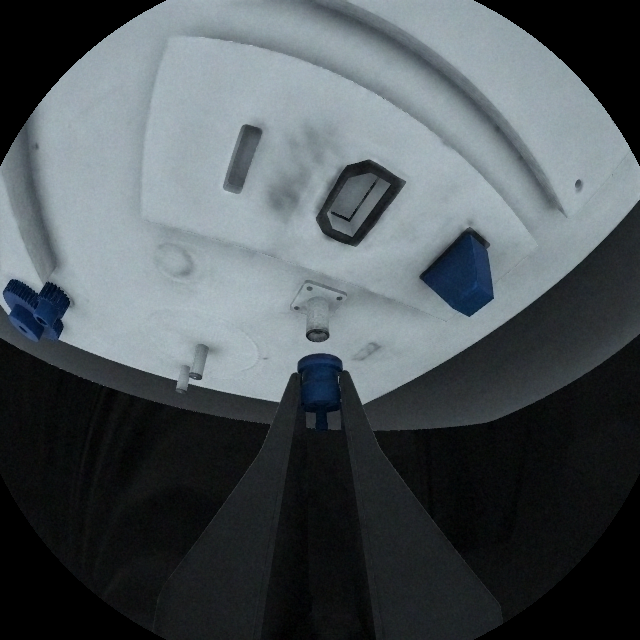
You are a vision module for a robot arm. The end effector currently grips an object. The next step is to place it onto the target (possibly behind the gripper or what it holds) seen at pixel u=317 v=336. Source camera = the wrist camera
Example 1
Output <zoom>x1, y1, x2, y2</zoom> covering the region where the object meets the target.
<zoom>250, 290, 410, 450</zoom>
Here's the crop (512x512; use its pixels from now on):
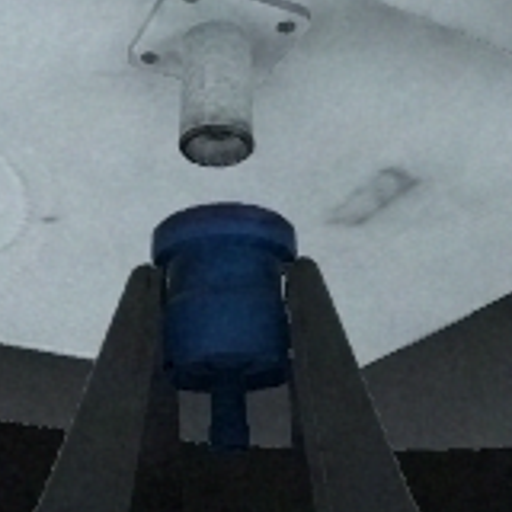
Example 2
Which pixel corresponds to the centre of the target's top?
(216, 149)
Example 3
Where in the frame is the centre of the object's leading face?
(223, 234)
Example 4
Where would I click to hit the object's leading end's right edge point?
(295, 232)
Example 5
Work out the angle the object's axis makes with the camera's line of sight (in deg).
64°
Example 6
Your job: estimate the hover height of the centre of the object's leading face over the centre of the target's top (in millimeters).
11.1 mm
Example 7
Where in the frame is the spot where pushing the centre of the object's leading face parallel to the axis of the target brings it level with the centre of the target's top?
(223, 141)
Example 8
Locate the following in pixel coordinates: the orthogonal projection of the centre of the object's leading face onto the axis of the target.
(216, 241)
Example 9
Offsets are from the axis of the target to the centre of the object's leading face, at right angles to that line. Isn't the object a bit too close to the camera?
Yes
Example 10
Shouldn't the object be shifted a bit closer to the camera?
No
